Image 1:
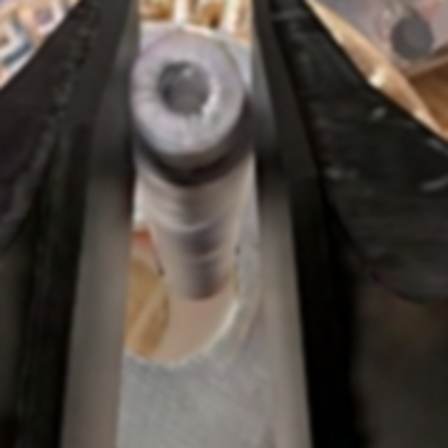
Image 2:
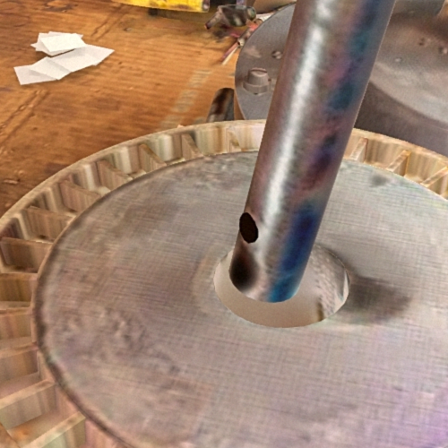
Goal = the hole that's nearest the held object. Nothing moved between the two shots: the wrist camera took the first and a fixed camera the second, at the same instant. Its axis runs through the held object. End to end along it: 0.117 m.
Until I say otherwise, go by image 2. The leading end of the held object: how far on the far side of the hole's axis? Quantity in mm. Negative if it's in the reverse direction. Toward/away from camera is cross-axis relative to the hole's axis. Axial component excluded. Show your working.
Leading end at (264, 278), hole at (281, 279)
Gap along the axis ≈ 4.2 mm
Pushed straight in, it lands at (263, 294)
Its miss has a component of 15.7 px towards the camera
Scale that way ≈ 3.38 px/mm
Offset = 15.7 / 3.38 = 4.6 mm
Final answer: -4.6
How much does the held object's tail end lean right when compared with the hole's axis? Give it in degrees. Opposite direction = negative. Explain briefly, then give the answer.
Leading end at (264, 278)
50 mm back along its center line: (335, 34)
If it were straight, that would be at (274, 27)
The difference has a component of 61.7 px right
At about 6.67 px/mm, that's 61.7 / 6.67 = 9.3 mm
Its tail end leans asin(9.3 / 50) = 11° that way, so its leading end points left
Final answer: 11
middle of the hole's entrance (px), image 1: (167, 281)
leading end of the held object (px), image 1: (196, 260)
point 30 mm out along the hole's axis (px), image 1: (194, 266)
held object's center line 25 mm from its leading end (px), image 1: (195, 237)
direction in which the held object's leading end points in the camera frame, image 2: [-0.22, 0.72, 0.66]
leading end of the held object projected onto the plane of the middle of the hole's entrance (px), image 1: (192, 262)
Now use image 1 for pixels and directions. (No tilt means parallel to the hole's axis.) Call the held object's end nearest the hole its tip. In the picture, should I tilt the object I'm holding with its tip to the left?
Yes
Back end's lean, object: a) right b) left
b
